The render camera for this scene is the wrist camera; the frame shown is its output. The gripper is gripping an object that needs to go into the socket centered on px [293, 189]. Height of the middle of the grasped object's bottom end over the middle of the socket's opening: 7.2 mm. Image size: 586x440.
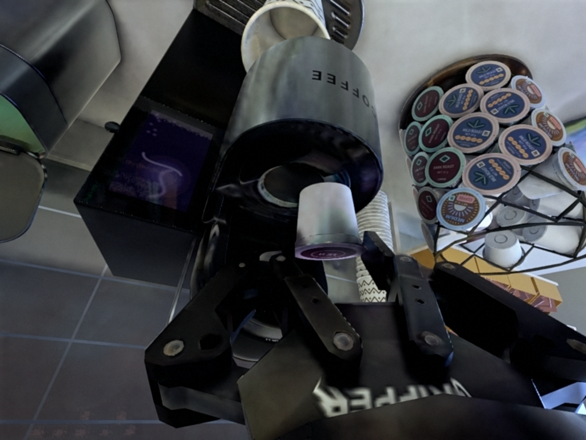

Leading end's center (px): x=324, y=193
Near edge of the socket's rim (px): x=293, y=165
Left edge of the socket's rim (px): x=258, y=187
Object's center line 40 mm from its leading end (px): x=327, y=247
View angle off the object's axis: 64°
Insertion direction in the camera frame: [0.08, -0.87, 0.49]
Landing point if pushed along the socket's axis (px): x=325, y=185
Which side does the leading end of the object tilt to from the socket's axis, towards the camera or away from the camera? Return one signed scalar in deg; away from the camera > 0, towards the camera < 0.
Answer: -9
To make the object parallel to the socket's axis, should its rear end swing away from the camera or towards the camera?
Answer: Towards
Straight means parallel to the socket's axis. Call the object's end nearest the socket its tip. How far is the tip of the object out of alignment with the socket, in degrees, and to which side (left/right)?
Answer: 5 degrees, left
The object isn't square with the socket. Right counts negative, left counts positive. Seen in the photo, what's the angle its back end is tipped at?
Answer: -5°
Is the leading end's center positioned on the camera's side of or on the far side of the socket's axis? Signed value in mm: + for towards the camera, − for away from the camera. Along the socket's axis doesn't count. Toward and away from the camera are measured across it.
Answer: 7.1
